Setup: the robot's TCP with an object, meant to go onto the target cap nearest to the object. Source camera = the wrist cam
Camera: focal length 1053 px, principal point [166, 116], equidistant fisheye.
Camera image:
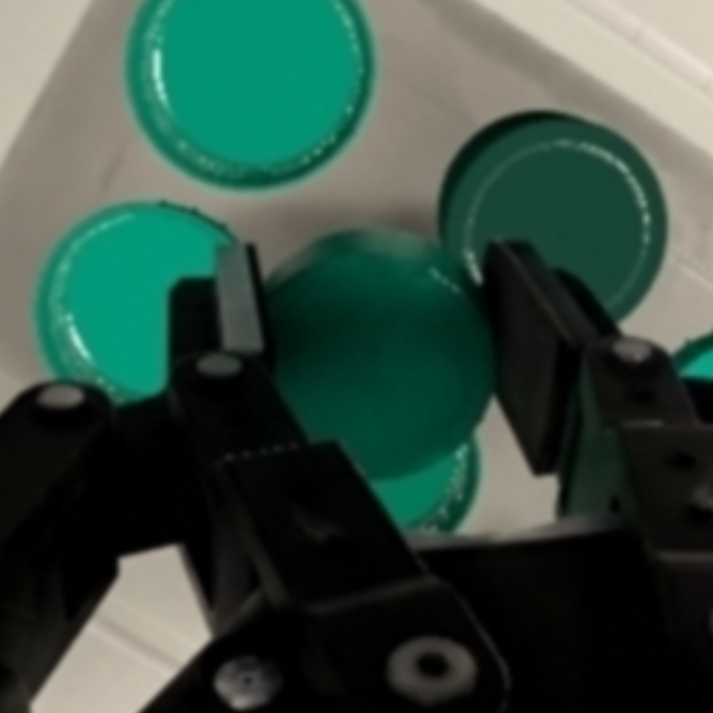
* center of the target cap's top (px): [365, 477]
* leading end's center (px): [369, 346]
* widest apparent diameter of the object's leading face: 248 px
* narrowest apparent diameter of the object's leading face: 225 px
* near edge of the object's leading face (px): [364, 227]
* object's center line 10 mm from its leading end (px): [367, 374]
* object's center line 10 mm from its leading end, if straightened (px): [369, 366]
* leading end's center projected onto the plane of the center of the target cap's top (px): [368, 338]
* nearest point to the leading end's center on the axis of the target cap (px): [365, 487]
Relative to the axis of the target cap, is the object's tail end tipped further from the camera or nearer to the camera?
further
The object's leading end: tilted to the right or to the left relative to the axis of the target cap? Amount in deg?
right, 1.8°
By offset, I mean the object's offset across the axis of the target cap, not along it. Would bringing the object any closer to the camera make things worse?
Yes
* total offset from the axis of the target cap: 25.9 mm
